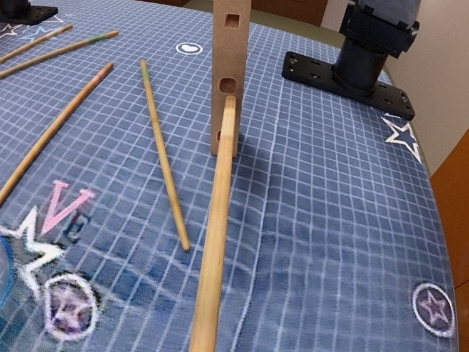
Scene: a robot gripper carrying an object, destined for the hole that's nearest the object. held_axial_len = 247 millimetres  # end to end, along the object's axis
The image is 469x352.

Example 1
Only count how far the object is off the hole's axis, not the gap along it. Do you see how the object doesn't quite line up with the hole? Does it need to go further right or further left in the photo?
It needs to go further left.
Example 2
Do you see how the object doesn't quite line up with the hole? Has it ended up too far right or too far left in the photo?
It's ended up too far right.
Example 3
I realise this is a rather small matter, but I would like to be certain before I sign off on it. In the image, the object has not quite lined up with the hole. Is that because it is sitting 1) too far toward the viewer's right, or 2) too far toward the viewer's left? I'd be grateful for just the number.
1
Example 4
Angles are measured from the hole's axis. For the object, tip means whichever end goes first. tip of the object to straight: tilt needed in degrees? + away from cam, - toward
-12°
